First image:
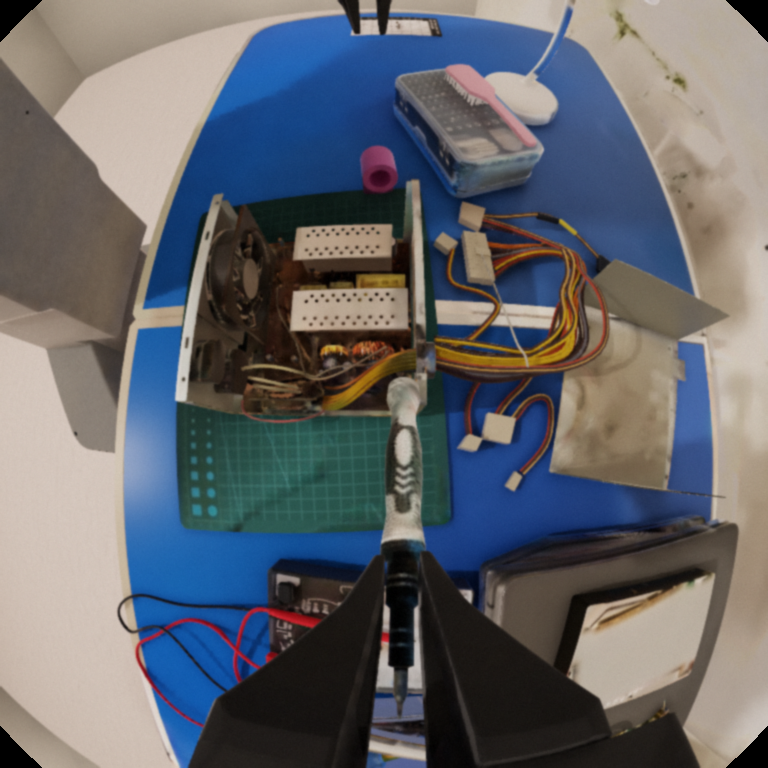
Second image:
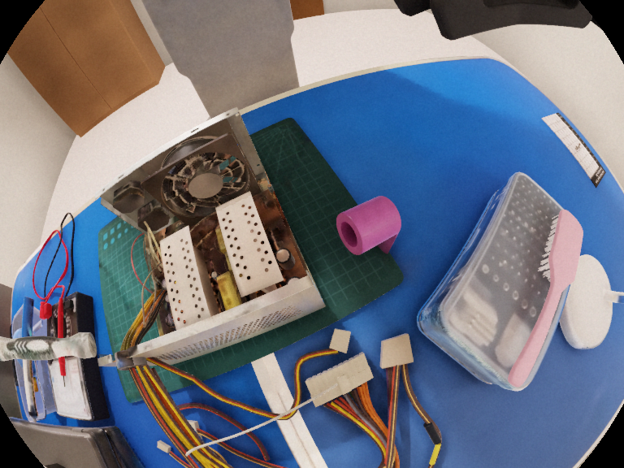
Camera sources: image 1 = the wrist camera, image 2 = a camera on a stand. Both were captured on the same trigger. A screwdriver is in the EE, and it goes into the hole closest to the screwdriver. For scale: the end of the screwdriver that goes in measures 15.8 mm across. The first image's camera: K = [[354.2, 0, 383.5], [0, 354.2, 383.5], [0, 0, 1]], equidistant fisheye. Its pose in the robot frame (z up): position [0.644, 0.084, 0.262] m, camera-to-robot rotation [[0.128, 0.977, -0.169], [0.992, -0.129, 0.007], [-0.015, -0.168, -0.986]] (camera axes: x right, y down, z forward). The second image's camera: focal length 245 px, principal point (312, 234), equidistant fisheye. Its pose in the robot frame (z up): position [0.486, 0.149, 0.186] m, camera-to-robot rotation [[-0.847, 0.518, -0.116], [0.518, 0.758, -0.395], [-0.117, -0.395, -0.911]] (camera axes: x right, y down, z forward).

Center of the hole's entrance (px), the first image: (380, 178)
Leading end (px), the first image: (403, 387)
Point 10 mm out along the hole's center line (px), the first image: (381, 185)
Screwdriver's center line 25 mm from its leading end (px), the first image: (403, 427)
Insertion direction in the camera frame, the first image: [-0.10, -0.92, 0.38]
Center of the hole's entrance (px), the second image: (348, 234)
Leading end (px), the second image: (93, 344)
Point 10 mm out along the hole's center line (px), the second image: (334, 241)
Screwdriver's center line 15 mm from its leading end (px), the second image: (73, 346)
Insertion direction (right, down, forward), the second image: [0.87, -0.40, 0.30]
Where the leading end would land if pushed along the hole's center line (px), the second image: (345, 227)
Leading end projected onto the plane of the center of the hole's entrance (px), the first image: (374, 177)

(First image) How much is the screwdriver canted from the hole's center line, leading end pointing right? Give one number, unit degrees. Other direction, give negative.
4.8

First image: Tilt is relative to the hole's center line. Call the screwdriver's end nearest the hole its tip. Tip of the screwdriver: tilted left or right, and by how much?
Right by 4.8°

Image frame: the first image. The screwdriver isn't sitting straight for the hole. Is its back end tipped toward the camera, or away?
Toward

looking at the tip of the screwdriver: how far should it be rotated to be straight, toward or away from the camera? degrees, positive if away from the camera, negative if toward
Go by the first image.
-24.1°

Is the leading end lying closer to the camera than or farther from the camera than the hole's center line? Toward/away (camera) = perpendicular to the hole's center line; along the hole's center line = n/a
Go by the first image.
Closer

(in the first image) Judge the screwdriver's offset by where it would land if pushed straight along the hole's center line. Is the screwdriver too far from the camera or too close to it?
Too close to the camera, by 2 mm.
